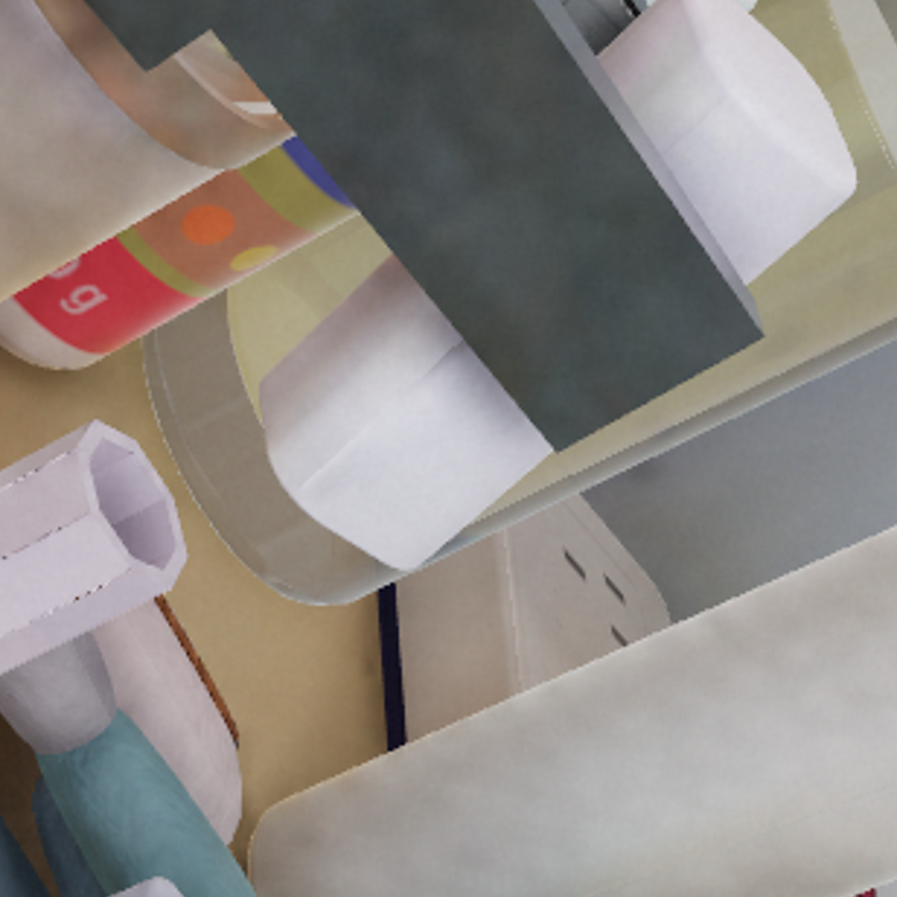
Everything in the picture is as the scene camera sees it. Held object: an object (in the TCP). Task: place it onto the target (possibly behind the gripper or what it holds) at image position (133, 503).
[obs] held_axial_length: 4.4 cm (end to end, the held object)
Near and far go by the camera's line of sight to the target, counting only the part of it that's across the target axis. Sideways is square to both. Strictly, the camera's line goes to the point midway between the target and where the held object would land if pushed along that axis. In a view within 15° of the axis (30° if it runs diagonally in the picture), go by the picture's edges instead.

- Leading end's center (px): (338, 473)
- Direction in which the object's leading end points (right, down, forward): [-0.68, 0.51, 0.52]
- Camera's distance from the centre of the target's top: 19.9 cm
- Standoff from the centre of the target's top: 1.6 cm
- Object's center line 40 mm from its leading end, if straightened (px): (818, 229)
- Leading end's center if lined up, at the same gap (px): (304, 413)
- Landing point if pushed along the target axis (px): (167, 561)
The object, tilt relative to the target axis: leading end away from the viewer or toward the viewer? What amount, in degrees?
Away, 4°
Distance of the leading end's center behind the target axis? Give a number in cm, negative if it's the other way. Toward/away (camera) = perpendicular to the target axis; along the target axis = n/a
0.1
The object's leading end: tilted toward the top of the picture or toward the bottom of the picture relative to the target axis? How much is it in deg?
Down, 14°
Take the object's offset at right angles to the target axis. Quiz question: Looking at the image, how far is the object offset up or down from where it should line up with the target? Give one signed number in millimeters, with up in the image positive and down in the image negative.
-5 mm
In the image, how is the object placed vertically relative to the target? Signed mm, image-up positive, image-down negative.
-5 mm
